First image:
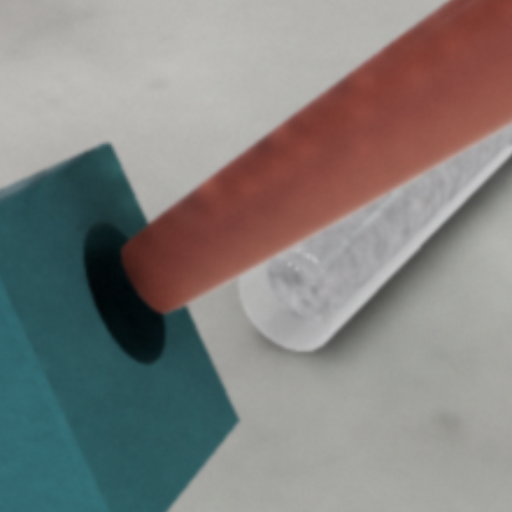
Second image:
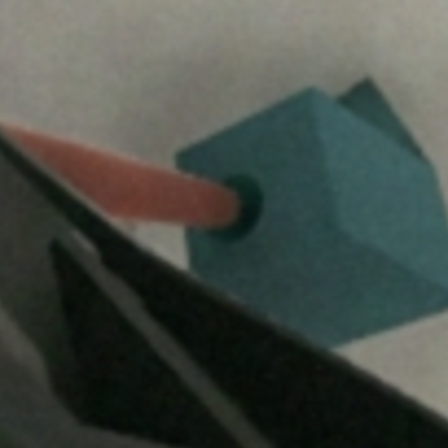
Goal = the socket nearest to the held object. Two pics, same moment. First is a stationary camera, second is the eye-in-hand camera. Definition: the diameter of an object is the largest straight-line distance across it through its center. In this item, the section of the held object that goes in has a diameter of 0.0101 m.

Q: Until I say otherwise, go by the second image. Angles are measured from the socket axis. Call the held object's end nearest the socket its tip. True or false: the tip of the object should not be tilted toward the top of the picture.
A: True
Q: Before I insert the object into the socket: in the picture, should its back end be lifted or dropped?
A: Lifted
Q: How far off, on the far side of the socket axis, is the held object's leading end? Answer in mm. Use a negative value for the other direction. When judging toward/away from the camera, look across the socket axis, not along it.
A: 0.1
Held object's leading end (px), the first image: [135, 285]
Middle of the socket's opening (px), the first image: [125, 292]
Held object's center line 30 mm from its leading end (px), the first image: [466, 71]
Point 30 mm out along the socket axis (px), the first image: [484, 143]
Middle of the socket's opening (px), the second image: [232, 208]
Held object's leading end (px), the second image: [228, 208]
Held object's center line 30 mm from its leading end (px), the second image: [88, 181]
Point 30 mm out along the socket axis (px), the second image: [105, 142]
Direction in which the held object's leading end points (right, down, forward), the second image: [0.74, 0.17, 0.65]
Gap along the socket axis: 0.8 mm
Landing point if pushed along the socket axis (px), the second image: [231, 210]
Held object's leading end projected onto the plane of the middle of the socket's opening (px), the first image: [126, 289]
